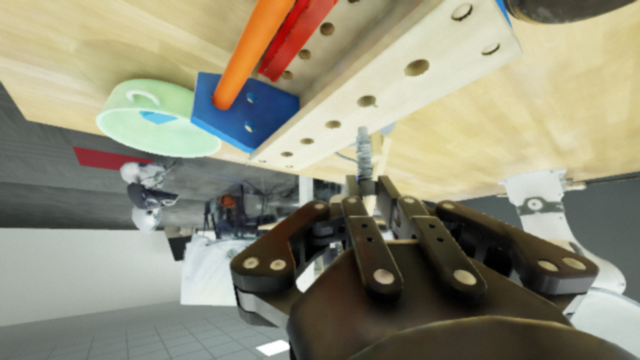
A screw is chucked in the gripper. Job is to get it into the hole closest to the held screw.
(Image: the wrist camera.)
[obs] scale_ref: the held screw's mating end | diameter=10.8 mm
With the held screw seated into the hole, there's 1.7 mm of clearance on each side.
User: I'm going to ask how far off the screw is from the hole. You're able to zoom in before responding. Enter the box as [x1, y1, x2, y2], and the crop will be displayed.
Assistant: [310, 70, 430, 190]
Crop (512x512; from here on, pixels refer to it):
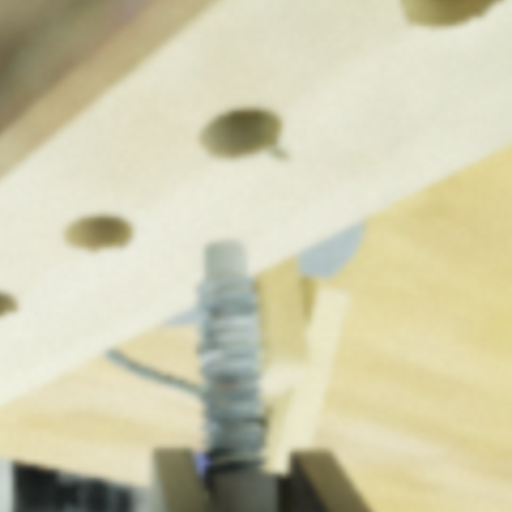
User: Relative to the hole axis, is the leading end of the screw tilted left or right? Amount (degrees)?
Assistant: 3 degrees right
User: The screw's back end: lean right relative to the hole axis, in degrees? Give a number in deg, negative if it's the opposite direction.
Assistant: -3
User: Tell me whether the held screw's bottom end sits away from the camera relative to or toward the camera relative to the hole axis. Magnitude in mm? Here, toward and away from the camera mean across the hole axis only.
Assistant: 4.4 mm away
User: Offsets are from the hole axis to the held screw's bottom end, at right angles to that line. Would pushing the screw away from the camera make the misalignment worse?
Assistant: Yes
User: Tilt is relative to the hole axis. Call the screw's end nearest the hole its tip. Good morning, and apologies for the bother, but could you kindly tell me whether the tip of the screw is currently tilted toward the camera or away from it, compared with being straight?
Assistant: Toward
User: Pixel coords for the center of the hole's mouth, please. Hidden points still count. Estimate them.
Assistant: (241, 135)
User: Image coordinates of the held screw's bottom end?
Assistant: (224, 245)
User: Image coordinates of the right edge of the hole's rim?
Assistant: (283, 128)
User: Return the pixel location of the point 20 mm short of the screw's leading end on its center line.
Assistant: (230, 357)
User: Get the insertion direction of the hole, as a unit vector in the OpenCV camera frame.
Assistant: [-0.04, -0.96, 0.28]
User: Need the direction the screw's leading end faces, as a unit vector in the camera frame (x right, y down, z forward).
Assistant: [-0.03, -0.99, 0.12]
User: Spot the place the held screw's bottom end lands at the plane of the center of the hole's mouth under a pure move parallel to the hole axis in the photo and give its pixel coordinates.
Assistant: (215, 153)
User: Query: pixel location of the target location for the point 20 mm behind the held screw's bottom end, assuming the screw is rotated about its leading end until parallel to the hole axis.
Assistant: (234, 351)
